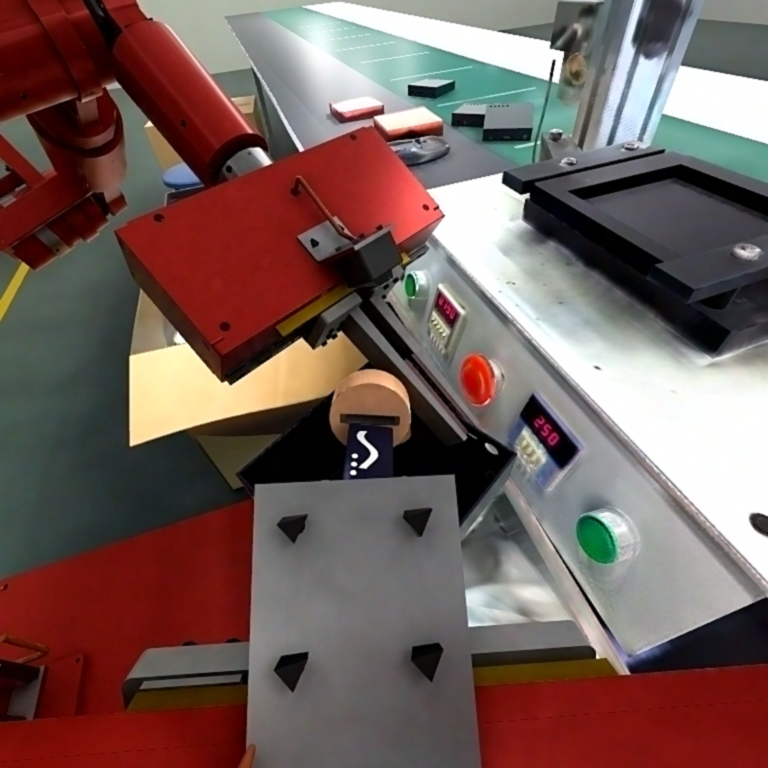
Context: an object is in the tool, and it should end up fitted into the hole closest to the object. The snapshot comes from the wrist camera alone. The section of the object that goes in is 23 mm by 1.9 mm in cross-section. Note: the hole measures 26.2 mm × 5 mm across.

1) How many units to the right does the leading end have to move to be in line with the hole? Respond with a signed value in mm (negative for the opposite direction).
-1
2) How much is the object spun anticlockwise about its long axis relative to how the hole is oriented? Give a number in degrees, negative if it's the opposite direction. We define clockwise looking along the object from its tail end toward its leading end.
-4
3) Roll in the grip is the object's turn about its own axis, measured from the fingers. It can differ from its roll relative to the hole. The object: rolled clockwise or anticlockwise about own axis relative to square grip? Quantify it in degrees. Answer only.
Clockwise, 7°
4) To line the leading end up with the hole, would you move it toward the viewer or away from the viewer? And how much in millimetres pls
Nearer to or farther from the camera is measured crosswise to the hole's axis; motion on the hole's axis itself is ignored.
Toward, 2 mm
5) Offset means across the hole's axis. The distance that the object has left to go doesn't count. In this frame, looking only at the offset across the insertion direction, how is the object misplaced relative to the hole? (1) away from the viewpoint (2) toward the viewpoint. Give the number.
1
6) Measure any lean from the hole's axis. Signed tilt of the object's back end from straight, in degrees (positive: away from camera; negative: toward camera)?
+13°
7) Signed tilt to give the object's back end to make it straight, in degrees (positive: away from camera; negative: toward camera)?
-13°
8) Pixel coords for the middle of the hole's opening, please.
x=369, y=419
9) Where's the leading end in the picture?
x=371, y=426
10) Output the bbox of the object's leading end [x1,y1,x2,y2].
[349, 422, 393, 429]
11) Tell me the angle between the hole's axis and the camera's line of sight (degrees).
30°
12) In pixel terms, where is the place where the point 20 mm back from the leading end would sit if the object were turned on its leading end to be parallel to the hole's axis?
x=369, y=448
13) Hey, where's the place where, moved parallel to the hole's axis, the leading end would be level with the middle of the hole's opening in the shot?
x=371, y=422
